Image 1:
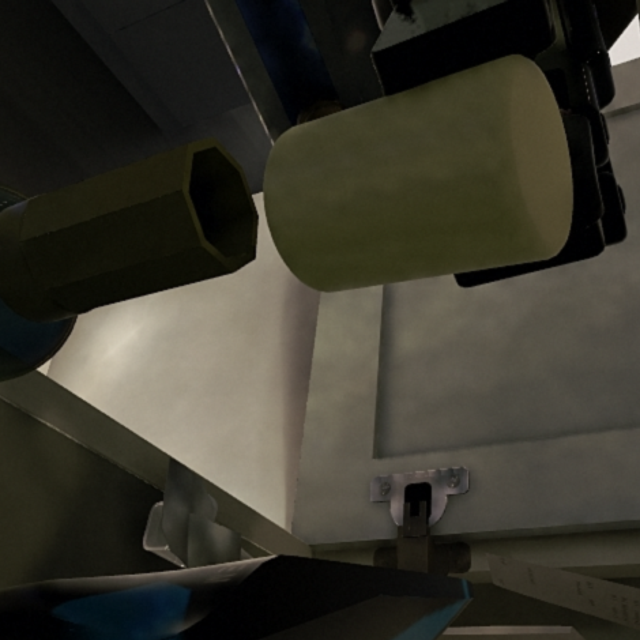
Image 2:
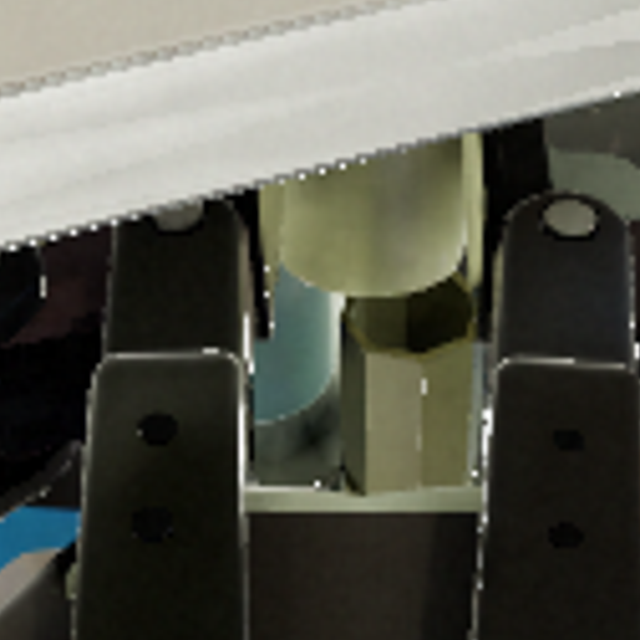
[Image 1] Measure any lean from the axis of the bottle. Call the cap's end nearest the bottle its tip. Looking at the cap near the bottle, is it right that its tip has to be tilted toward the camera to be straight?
Yes

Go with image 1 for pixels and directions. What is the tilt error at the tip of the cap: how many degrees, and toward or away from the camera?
11.4° away from the camera

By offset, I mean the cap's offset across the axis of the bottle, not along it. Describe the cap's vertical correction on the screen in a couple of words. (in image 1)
Move it up

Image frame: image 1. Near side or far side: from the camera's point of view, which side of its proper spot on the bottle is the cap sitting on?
Far side

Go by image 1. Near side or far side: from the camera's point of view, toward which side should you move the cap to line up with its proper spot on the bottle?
Near side

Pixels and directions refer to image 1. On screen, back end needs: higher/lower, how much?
Higher, 2.7°
